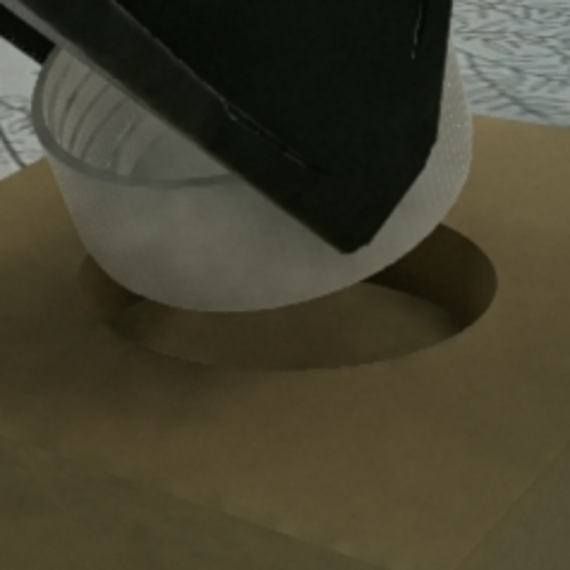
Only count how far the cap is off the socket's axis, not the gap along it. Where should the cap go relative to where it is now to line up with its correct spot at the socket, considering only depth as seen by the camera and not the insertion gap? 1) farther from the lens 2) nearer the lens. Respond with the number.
2
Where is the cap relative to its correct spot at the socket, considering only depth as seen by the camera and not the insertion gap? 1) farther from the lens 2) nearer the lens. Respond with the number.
1
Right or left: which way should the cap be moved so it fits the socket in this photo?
right
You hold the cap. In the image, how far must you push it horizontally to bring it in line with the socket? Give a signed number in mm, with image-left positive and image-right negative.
-0.7 mm
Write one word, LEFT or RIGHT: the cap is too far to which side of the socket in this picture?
LEFT
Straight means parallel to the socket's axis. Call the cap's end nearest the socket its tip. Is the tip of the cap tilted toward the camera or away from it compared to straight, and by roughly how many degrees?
Away from the camera, 16°
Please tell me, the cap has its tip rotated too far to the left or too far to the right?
Too far to the right.
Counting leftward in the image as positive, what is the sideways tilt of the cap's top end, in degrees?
13°
